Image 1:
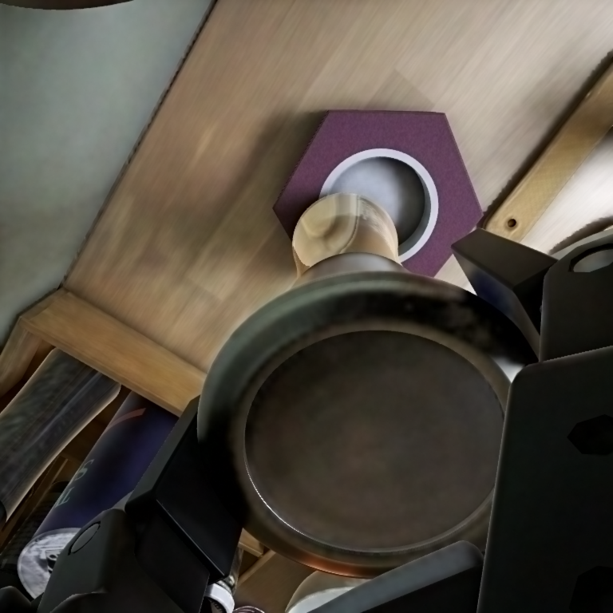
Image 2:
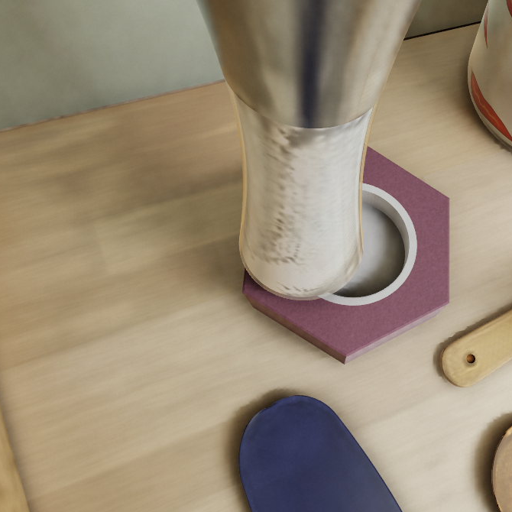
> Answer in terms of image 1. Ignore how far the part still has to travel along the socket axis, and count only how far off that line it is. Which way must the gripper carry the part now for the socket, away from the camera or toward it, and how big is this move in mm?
Toward the camera, 12.1 mm.
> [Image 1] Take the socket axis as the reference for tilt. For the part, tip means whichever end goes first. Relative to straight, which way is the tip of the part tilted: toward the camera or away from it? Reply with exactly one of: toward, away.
away
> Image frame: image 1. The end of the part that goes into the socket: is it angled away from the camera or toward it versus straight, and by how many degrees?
Away from the camera, 6°
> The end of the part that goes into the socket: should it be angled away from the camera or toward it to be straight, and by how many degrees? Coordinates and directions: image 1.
Toward the camera, 6°
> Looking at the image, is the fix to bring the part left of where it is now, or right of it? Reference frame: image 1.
The fix is to bring it right.
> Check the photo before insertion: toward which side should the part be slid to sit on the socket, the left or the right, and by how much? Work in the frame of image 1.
The right, 23.2 mm
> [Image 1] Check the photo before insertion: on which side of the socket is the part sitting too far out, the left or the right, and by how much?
The left, 23.2 mm
